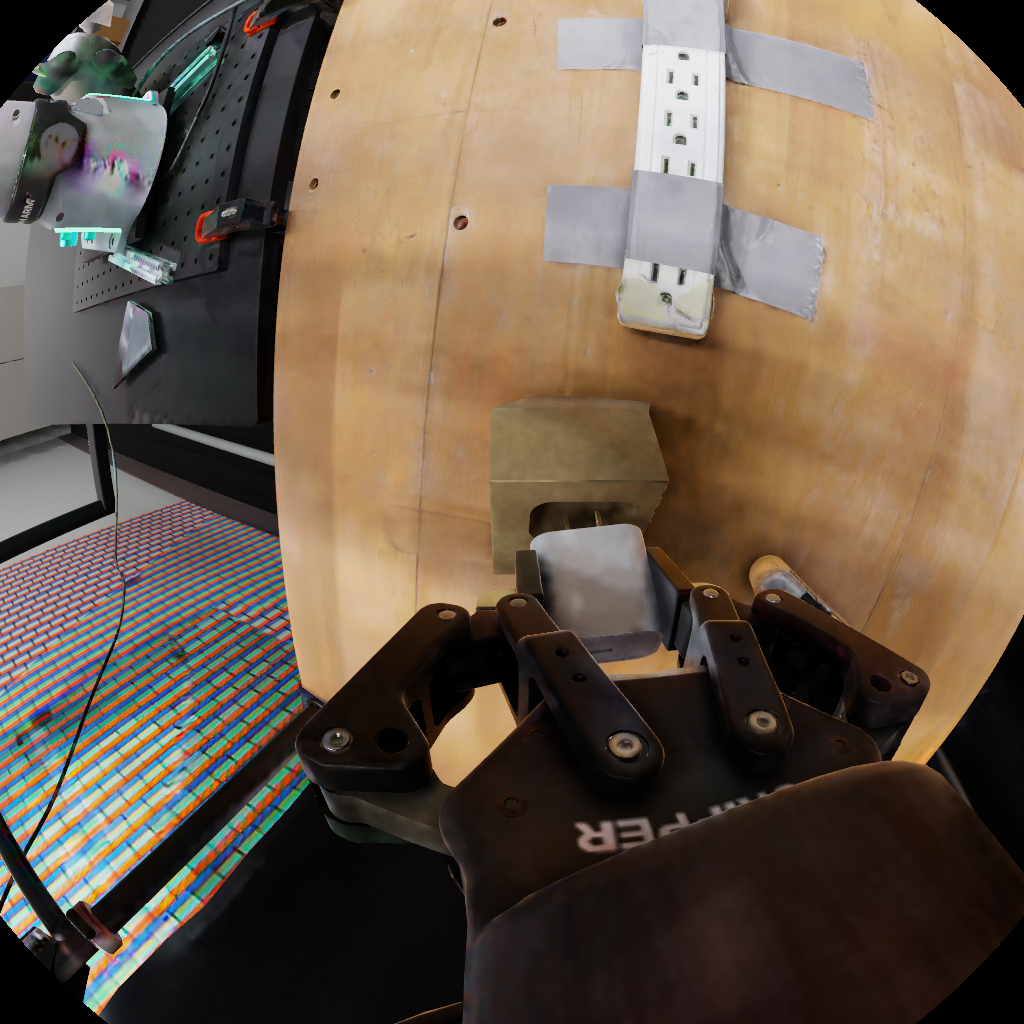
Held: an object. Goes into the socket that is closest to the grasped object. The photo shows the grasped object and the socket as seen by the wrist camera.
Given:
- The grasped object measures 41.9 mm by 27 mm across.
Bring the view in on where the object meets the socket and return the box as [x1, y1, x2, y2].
[430, 390, 720, 680]
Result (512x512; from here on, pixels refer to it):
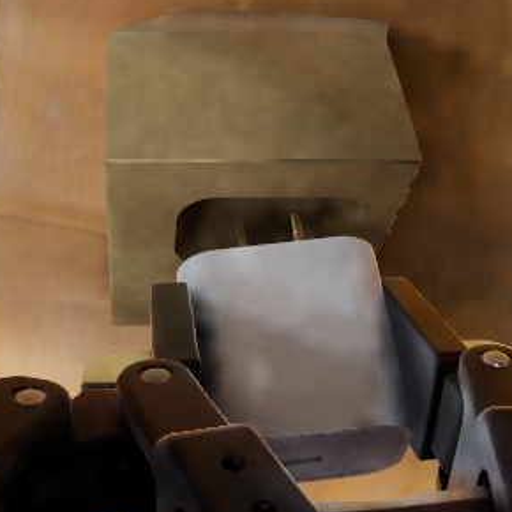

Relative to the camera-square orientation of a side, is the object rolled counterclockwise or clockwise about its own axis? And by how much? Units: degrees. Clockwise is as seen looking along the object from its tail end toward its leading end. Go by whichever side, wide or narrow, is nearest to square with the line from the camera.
clockwise, 4 degrees

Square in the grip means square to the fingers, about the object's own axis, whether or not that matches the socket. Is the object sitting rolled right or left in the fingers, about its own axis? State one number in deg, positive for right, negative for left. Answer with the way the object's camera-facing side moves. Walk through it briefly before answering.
Across its leading end, its midline runs from [236, 223] to [298, 216]
Square in the fingers, that would run from [236, 220] to [298, 219]
So it's rolled about 9° left
Answer: -9

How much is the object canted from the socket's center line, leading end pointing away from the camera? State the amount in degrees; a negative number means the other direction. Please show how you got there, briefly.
If it were straight, the object would be seen about 56° from end-on
It's seen about 53° from end-on
Its tail end leans 56 - 53 = 3° towards the camera, so its leading end points away from the camera
Answer: 3

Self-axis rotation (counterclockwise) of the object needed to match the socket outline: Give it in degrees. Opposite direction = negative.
-9

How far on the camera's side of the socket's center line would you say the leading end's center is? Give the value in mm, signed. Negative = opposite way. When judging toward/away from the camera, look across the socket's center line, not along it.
6.3

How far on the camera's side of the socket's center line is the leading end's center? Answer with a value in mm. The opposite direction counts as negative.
6.3

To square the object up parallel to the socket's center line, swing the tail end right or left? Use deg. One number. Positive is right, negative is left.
-1
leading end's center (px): [267, 219]
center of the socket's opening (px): [268, 233]
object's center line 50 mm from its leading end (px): [295, 424]
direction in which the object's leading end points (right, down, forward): [-0.02, -0.78, 0.62]

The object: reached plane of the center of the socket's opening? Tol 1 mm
yes
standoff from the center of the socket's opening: 0.4 mm
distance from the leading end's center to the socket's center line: 6.3 mm
